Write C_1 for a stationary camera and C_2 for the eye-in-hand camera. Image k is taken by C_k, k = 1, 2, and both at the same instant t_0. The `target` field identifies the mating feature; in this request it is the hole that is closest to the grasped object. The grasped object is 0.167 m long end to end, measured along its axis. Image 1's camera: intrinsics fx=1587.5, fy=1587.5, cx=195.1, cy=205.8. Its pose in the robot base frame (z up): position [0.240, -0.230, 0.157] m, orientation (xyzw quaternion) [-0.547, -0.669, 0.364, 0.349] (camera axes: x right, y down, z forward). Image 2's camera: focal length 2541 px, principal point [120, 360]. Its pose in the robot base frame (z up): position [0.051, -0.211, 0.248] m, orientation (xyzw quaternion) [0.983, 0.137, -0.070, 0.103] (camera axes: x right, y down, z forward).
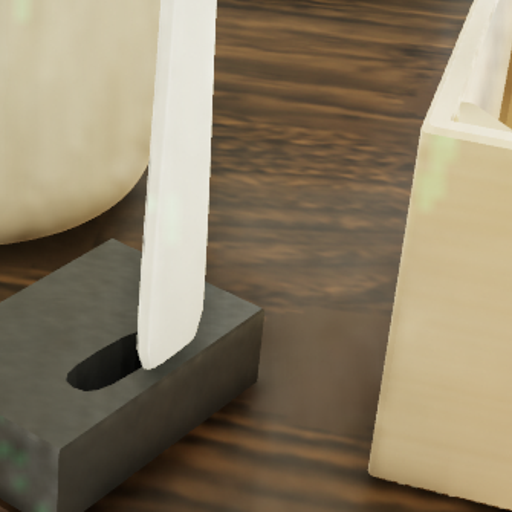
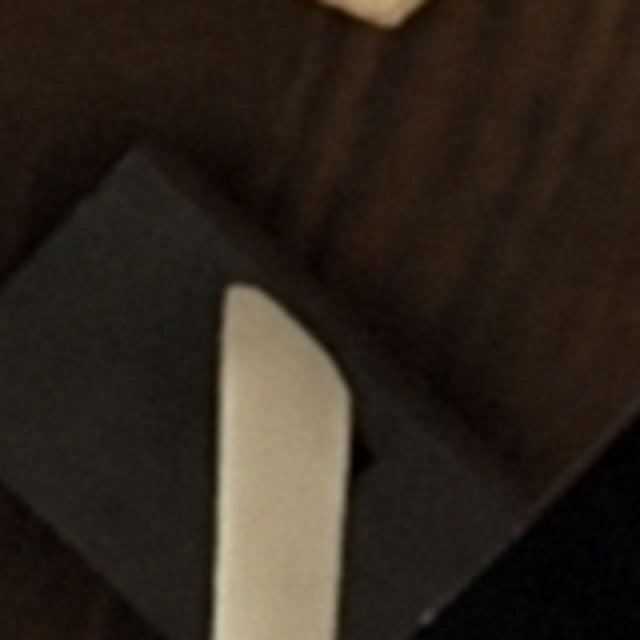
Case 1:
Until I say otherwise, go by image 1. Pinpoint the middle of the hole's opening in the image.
[118, 360]

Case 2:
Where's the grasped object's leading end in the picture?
[169, 349]

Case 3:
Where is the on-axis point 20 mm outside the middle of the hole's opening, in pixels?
[124, 249]

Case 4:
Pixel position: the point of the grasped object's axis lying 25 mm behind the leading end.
[176, 217]

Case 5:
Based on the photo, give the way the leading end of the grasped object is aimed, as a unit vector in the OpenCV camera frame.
[-0.05, 0.82, 0.57]

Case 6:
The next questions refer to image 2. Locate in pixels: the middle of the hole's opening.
[291, 414]

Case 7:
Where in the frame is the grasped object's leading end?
[288, 335]

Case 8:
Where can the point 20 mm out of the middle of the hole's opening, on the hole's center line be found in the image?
[268, 462]

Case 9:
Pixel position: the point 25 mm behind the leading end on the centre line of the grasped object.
[285, 396]

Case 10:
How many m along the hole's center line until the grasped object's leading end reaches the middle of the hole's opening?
0.0018 m

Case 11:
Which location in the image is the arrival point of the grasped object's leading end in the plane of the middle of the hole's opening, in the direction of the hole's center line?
[290, 332]

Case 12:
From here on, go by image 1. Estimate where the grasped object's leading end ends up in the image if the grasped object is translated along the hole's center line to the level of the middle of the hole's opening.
[168, 359]

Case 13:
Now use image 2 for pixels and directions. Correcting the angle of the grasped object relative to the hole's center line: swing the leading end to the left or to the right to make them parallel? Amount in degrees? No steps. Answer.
5° right

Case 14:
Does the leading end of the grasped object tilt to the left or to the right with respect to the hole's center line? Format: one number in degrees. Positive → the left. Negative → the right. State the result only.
+5

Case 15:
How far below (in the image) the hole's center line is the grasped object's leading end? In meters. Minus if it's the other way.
-0.0078

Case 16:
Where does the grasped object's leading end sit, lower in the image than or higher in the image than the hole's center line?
higher

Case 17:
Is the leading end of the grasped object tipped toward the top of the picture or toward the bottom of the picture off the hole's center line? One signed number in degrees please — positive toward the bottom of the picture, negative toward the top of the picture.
-1

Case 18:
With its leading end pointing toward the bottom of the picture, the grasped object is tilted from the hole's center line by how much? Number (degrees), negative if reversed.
-1
